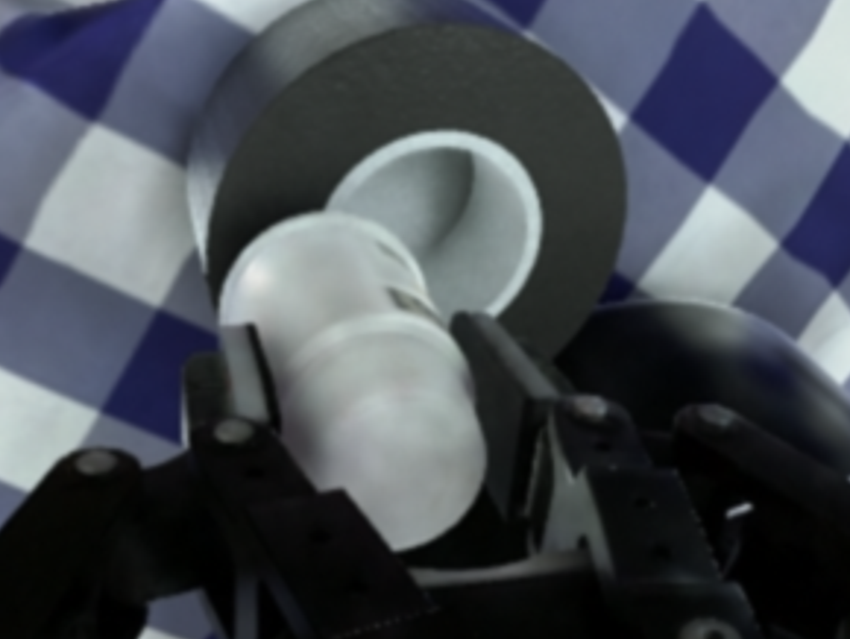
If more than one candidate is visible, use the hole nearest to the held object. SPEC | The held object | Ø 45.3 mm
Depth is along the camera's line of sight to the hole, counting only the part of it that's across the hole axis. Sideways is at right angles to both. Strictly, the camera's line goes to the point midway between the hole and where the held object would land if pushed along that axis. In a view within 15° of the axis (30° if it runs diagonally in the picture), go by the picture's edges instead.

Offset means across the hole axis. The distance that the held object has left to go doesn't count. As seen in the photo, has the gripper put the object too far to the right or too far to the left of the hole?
It has put it too far to the left.
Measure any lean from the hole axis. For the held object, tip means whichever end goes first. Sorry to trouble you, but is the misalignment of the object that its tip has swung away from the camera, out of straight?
Yes
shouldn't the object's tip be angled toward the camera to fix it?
yes
